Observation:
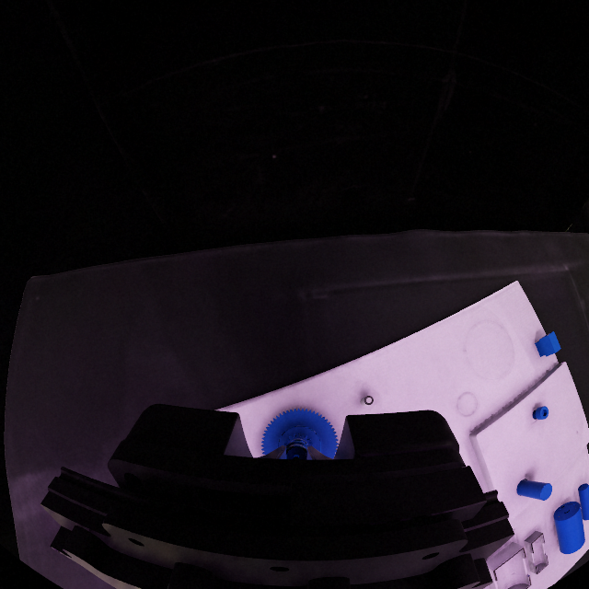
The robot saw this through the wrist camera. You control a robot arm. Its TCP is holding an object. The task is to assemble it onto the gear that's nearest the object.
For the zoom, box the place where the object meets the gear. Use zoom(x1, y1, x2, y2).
zoom(240, 420, 340, 520)
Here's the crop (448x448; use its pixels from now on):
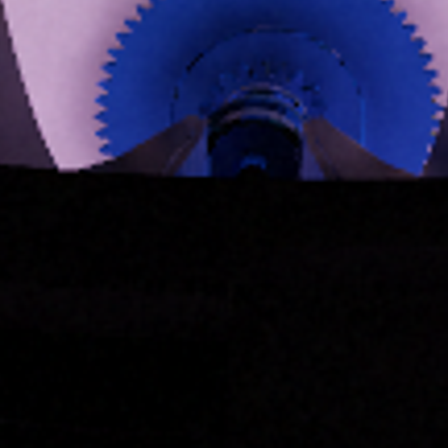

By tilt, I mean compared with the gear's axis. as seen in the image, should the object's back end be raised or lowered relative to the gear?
it should be raised.

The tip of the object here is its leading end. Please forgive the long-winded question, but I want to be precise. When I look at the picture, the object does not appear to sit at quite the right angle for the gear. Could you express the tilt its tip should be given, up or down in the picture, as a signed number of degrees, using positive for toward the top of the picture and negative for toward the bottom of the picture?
-4.2°

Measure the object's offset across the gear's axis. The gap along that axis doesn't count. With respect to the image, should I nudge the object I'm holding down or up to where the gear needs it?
down
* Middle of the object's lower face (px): [256, 145]
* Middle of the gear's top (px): [260, 134]
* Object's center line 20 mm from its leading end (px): [252, 176]
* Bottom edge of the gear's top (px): [260, 181]
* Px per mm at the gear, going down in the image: 6.1
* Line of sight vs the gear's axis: 6.4 degrees
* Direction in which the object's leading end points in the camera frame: [0.03, 0.34, 0.94]

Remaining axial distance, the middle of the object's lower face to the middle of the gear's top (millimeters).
Can't tell exactly from nearly end-on: about 20 to 42 mm. A side view would settle it.
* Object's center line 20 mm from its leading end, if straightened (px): [251, 164]
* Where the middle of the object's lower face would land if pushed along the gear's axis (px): [262, 122]
